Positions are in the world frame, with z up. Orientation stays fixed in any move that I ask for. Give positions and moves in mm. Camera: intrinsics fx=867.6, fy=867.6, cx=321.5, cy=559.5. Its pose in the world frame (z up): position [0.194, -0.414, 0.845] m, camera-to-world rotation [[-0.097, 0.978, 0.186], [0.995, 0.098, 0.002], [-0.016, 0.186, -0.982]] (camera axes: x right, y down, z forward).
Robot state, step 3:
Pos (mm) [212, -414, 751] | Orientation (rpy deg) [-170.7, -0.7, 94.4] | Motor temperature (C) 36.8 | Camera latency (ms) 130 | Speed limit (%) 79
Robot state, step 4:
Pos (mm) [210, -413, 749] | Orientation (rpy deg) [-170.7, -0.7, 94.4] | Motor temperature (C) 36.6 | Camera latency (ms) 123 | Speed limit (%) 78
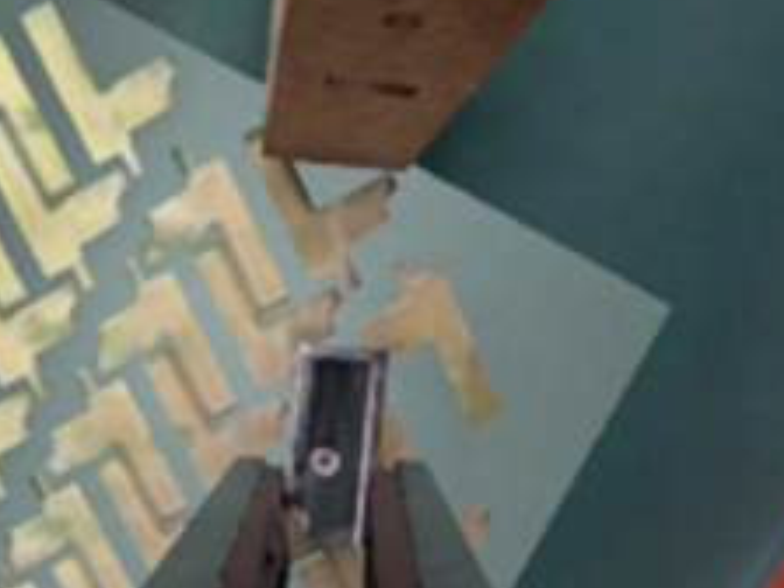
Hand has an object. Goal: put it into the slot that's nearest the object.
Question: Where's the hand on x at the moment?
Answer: 210 mm

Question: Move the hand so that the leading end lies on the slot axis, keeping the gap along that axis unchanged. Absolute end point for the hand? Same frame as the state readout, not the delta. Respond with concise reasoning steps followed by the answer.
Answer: Now at [210, -413, 749]
Move by [0, 0, -3]
x: 210 + 0 = 210
y: -413 + 0 = -413
z: 749 - 3 = 746
So: [210, -413, 746]
